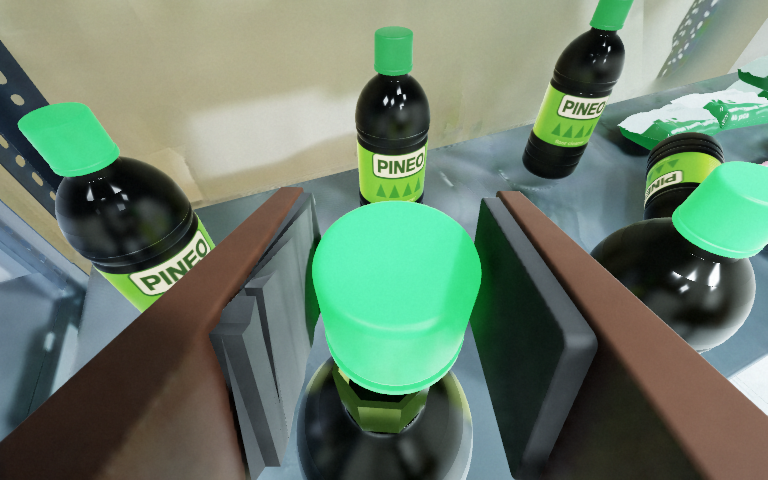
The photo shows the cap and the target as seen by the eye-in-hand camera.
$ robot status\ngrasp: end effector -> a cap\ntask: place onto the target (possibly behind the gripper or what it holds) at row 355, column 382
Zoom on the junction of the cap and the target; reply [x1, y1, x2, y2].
[270, 210, 520, 460]
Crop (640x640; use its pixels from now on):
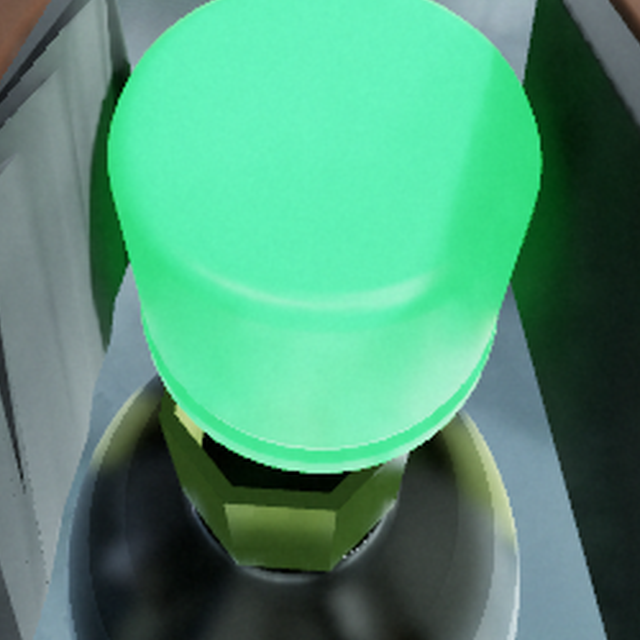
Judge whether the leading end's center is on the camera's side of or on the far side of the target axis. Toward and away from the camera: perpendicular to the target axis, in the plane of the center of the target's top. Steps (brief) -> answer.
Leading end at [318, 291], target at [289, 373]
Gap along the axis ≈ 10.4 mm
Pushed straight on, it lands at [316, 343]
Its miss has a component of 30.2 px away from the camera
Scale that way ≈ 10.05 px/mm
Offset = 30.2 / 10.05 = 3.0 mm
So: Far side
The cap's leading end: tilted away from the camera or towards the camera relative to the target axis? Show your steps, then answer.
If it were straight, the cap would be seen about 28° from end-on
It's seen about 27° from end-on
Its back end leans 28 - 27 = 1° towards the camera, so its leading end points away from the camera
So: Away
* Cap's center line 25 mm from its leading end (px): [323, 115]
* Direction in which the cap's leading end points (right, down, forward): [0.01, 0.65, 0.76]
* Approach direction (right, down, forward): [0.01, 0.68, 0.74]
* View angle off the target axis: 23°
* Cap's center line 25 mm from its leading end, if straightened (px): [324, 105]
